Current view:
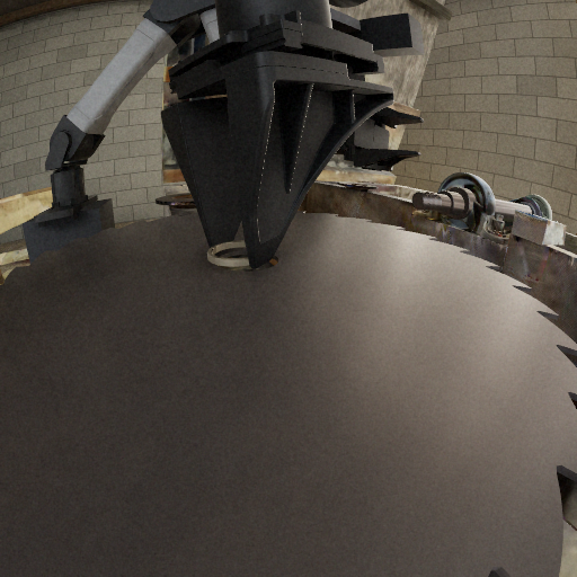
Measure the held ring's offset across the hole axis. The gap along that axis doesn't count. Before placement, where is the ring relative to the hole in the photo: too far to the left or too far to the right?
It's too far to the left.

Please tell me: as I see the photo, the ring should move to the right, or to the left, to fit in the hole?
To the right

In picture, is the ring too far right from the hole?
No

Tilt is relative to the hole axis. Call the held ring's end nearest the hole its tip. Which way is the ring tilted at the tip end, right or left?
Right

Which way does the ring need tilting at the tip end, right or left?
Left

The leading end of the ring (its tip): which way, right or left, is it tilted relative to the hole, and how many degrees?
Right, 1.6°
